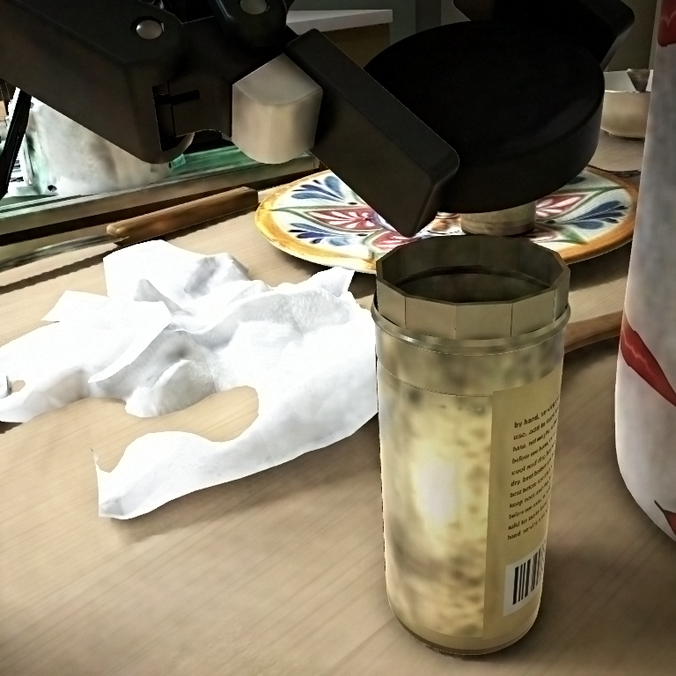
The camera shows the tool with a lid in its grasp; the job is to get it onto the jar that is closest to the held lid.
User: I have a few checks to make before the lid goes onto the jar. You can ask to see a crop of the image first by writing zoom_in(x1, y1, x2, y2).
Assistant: zoom_in(310, 0, 670, 360)
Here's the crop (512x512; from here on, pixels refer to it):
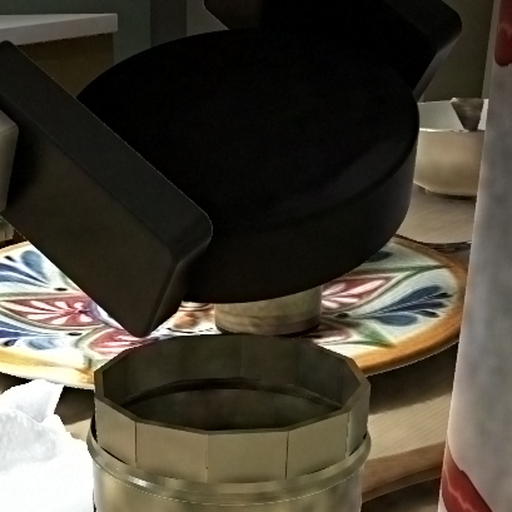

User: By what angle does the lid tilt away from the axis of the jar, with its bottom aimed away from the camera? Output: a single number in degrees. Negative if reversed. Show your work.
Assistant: If it were straight, the lid would be seen about 78° from end-on
It's seen about 54° from end-on
Its upper end leans 78 - 54 = 24° closer to the camera, so its bottom points farther from the camera
So: 24

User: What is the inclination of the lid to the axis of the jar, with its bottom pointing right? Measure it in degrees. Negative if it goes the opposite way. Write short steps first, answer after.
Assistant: Bottom at [232, 189]
10 mm back along its center line: [231, 129]
If it were straight, that would be at [233, 118]
The difference has a component of 2.3 px left
At about 7.17 px/mm, that's 2.3 / 7.17 = 0.3 mm
Its upper end leans asin(0.3 / 10) = 2° that way, so its bottom points right
So: 2

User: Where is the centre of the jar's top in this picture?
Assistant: [226, 377]

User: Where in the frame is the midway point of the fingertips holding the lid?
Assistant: [316, 196]

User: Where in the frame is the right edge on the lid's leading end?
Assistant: [411, 179]

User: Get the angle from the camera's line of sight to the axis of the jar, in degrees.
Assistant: 68

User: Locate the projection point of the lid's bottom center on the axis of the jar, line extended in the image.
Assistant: [231, 189]

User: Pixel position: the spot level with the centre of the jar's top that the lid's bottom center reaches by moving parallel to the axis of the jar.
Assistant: [227, 378]
